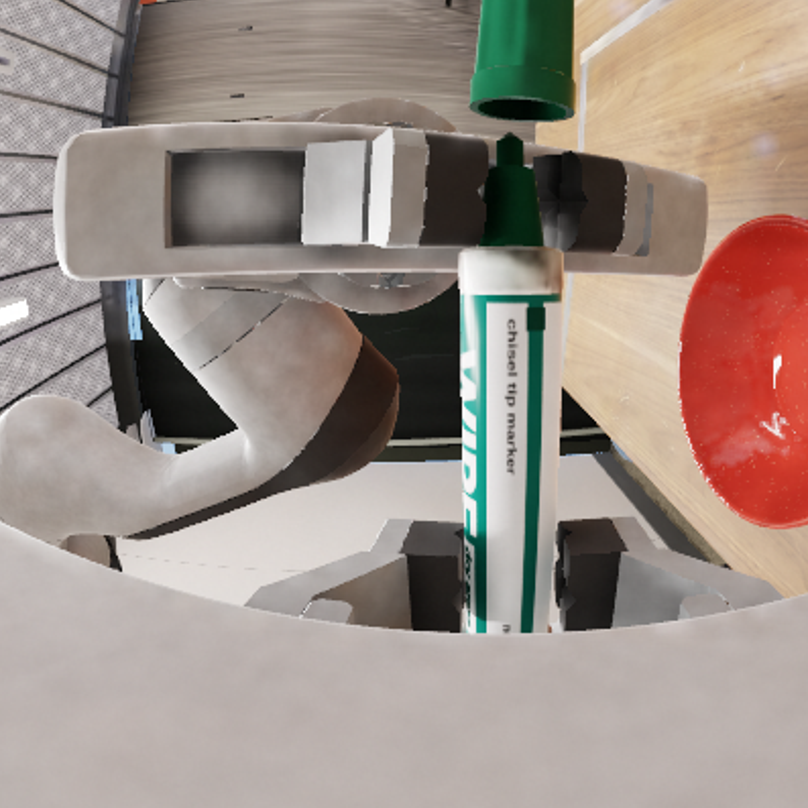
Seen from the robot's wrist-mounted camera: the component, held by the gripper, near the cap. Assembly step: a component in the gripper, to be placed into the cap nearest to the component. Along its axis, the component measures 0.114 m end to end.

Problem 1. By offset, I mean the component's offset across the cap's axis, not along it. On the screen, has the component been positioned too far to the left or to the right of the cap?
It has been positioned too far to the left.

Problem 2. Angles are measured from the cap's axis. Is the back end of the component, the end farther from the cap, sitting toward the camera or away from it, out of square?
Toward the camera

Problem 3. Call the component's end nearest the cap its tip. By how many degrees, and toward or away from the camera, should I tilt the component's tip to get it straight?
7 degrees, toward the camera.

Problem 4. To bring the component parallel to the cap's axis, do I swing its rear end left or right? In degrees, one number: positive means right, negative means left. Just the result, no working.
-4

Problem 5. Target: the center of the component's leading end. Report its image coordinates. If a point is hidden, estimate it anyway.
x=509, y=131

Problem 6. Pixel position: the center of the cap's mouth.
x=522, y=110

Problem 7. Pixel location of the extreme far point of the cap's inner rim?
x=521, y=120

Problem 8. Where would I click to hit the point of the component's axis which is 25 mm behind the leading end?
x=511, y=280

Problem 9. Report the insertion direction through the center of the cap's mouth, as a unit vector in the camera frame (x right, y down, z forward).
[0.06, -0.98, -0.21]

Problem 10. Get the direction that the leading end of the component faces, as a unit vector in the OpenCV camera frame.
[-0.01, -1.00, -0.09]

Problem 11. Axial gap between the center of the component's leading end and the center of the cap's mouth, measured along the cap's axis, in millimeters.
3.8 mm

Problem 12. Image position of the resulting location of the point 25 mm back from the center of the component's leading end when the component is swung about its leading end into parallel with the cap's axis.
x=500, y=279

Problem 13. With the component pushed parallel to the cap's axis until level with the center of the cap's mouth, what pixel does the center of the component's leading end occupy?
x=510, y=109
